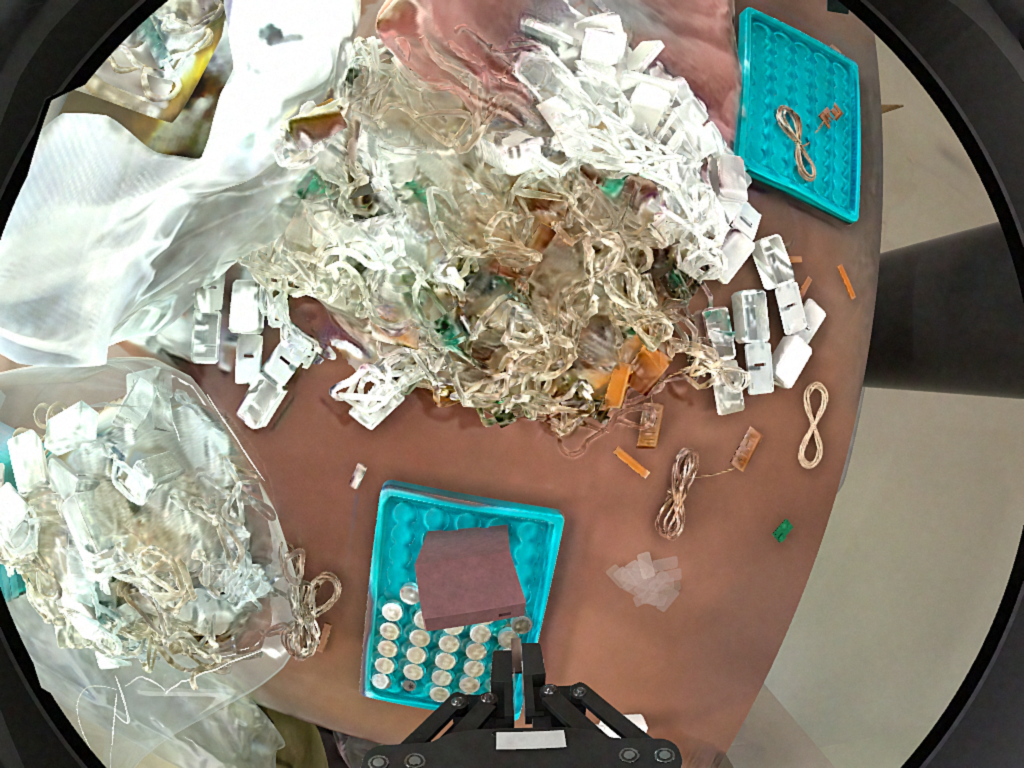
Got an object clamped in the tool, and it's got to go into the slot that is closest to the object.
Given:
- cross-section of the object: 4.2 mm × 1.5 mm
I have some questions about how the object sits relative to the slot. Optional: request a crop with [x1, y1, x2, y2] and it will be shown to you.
[460, 580, 590, 710]
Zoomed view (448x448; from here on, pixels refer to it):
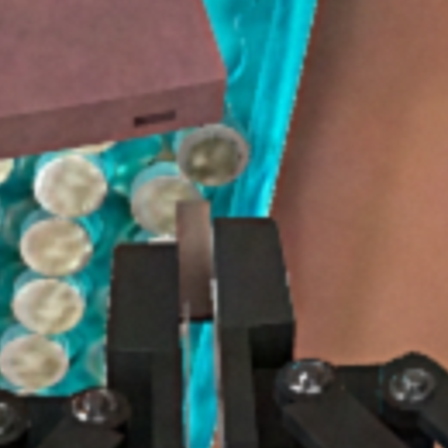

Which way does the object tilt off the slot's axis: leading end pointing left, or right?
Right

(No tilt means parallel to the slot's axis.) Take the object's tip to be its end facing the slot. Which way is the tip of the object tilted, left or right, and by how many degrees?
Right, 9 degrees

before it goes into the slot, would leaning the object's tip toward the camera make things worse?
no

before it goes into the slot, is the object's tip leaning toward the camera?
no

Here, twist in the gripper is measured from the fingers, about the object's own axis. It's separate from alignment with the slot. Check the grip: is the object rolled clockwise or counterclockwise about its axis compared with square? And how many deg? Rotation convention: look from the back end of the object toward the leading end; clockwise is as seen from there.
Unclear from this view: probably between 22° clockwise and 23° counterclockwise. I'd look again from closer, or from another side.

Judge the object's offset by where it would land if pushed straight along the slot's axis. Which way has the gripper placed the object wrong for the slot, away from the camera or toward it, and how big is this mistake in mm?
Away from the camera, 15.4 mm.

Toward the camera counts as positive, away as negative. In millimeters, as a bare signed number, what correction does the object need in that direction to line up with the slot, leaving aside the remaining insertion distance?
15.4

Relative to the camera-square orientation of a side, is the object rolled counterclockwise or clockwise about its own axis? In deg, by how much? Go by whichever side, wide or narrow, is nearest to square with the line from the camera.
Can't tell exactly from this view: probably between 34° clockwise and 12° counterclockwise. A closer look or another angle would help.

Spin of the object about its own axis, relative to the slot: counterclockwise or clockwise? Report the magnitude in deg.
Hard to tell from this view: somewhere between 12° clockwise and 33° counterclockwise. I'd look again from closer, or from another side.

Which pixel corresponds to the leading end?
(192, 204)

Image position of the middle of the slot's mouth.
(154, 118)

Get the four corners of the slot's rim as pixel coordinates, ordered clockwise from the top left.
(133, 117), (175, 109), (175, 119), (133, 127)

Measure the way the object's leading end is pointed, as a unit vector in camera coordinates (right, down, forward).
[-0.02, -0.16, 0.99]

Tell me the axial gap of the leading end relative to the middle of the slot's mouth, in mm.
4.4 mm

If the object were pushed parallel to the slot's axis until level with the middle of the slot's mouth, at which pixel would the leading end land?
(183, 174)
